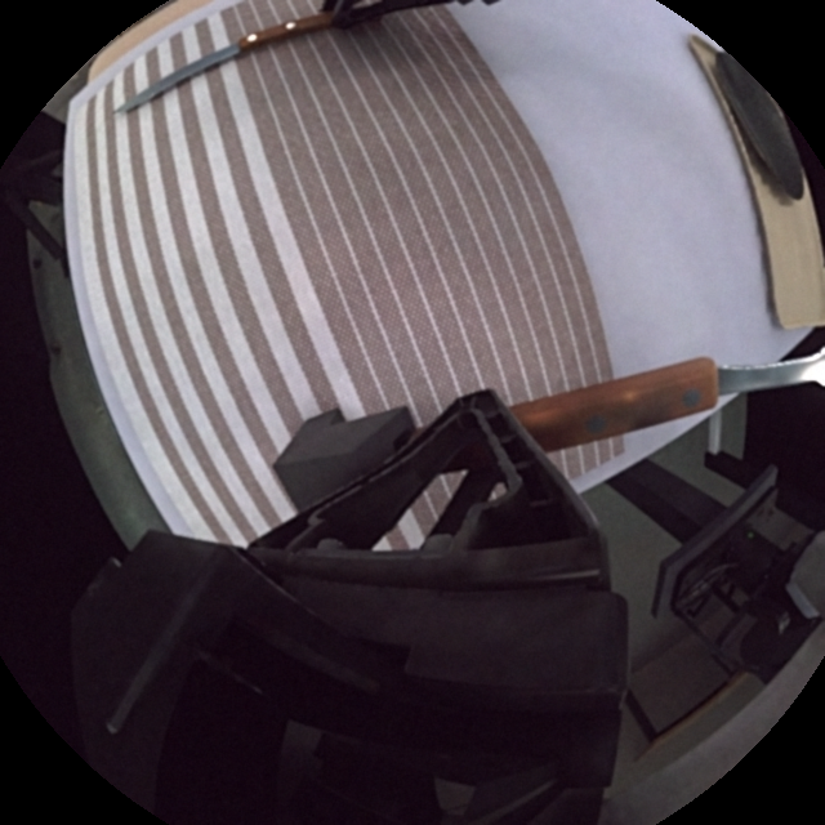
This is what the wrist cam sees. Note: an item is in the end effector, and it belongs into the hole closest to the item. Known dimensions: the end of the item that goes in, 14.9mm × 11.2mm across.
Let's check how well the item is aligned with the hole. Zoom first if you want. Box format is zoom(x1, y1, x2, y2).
zoom(370, 360, 580, 570)
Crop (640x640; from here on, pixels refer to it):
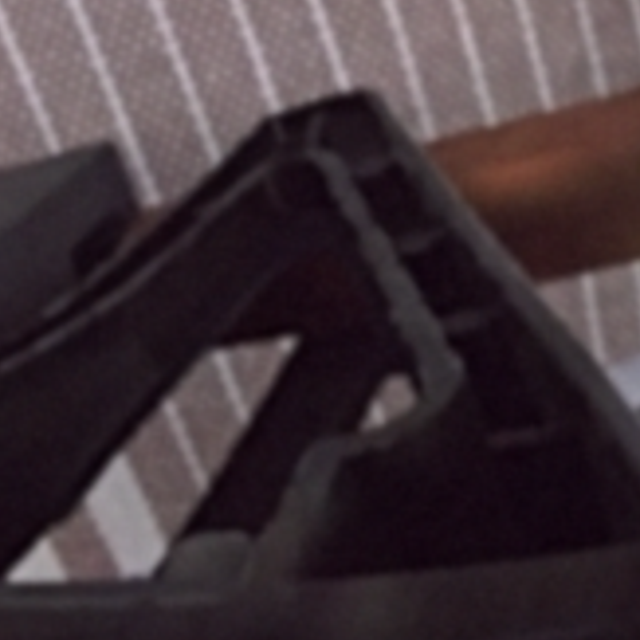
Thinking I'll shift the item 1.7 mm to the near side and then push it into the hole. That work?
Not yet. Twist the item 12° clockwise, as seen from its tail end. Then make that move, and guide it straight in.
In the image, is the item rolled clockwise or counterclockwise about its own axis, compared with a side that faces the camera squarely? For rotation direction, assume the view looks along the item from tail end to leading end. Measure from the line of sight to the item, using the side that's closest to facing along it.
counterclockwise
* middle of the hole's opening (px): (121, 290)
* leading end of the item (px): (148, 284)
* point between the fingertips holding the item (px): (373, 189)
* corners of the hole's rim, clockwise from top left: (66, 253), (119, 202), (170, 322), (124, 380)
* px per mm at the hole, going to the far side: 5.1
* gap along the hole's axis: 2.6 mm
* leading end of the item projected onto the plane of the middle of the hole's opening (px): (130, 287)
